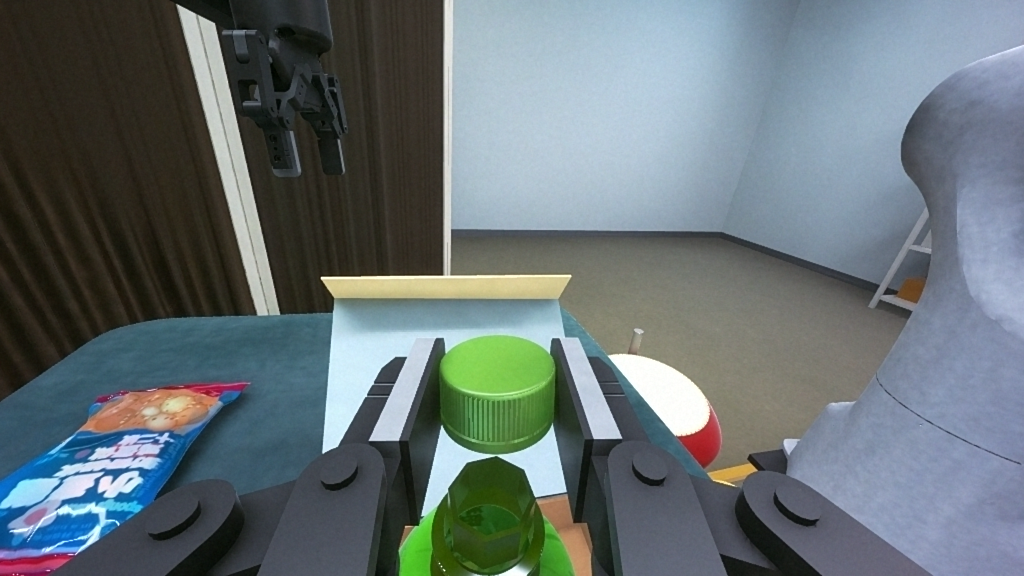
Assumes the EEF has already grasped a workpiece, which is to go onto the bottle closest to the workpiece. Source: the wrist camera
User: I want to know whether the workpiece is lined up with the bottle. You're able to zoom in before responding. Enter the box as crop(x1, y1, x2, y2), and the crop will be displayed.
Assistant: crop(320, 276, 620, 576)
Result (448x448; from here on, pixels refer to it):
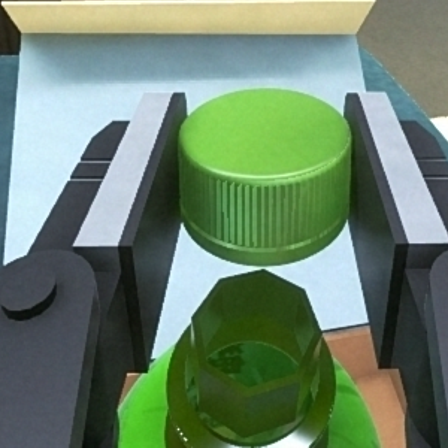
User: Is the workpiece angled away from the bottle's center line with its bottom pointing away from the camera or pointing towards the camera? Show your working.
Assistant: Bottom at (265, 201)
10 mm back along its center line: (265, 154)
If it were straight, that would be at (269, 157)
The difference has a component of 3.0 px away from the camera
At about 3.79 px/mm, that's 3.0 / 3.79 = 0.8 mm
Its tail end leans asin(0.8 / 10) = 5° that way, so its bottom points towards the camera
Answer: towards
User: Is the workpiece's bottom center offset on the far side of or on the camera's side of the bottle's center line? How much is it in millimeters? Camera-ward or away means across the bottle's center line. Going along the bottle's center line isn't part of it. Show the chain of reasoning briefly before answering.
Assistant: Bottom at (265, 201), bottle at (256, 325)
Gap along the axis ≈ 24.2 mm
Pushed straight on, it lands at (257, 292)
Its miss has a component of 32.8 px away from the camera
Scale that way ≈ 4.81 px/mm
Offset = 32.8 / 4.81 = 6.8 mm
Answer: 6.8 mm to the far side
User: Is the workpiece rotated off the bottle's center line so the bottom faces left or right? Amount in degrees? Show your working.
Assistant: Bottom at (265, 201)
10 mm back along its center line: (265, 154)
If it were straight, that would be at (269, 157)
The difference has a component of 4.2 px left
At about 5.74 px/mm, that's 4.2 / 5.74 = 0.7 mm
Its tail end leans asin(0.7 / 10) = 4° that way, so its bottom points right
Answer: 4° right
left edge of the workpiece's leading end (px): (182, 198)
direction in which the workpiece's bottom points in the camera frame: [-0.01, 0.94, 0.34]
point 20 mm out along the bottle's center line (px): (263, 249)
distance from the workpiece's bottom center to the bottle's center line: 6.8 mm
